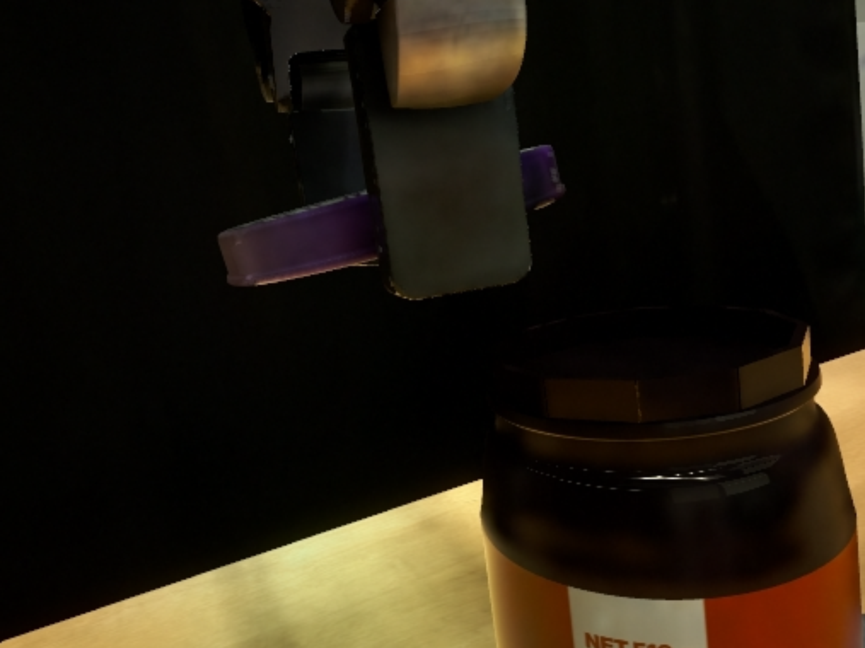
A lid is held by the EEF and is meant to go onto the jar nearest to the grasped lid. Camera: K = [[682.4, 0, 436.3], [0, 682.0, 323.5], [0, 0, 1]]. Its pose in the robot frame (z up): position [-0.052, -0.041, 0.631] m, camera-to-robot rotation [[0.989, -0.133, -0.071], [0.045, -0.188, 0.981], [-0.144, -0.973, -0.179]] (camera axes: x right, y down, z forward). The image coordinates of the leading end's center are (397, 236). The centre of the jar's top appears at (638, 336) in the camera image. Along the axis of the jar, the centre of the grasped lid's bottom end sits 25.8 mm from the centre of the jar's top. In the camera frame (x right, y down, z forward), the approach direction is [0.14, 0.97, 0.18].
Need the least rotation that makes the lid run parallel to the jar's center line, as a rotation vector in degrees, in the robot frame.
[-2, 6, 0]

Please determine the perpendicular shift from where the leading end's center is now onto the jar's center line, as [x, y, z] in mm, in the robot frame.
[44.0, -2.2, 0.0]

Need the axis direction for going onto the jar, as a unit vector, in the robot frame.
[0.00, 0.00, -1.00]

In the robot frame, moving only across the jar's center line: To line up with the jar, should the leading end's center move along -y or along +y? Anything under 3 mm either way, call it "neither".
neither

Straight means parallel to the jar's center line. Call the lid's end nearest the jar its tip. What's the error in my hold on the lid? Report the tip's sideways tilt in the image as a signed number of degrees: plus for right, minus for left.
6°

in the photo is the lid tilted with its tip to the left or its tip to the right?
right

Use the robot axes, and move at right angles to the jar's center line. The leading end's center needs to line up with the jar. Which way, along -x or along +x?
+x

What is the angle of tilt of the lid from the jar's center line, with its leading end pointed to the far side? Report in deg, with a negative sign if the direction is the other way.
3

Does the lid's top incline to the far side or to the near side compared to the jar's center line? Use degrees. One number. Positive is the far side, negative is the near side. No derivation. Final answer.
-3

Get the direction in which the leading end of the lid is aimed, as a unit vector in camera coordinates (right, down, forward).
[0.26, 0.94, 0.21]

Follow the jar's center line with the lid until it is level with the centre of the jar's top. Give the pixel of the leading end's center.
(417, 362)
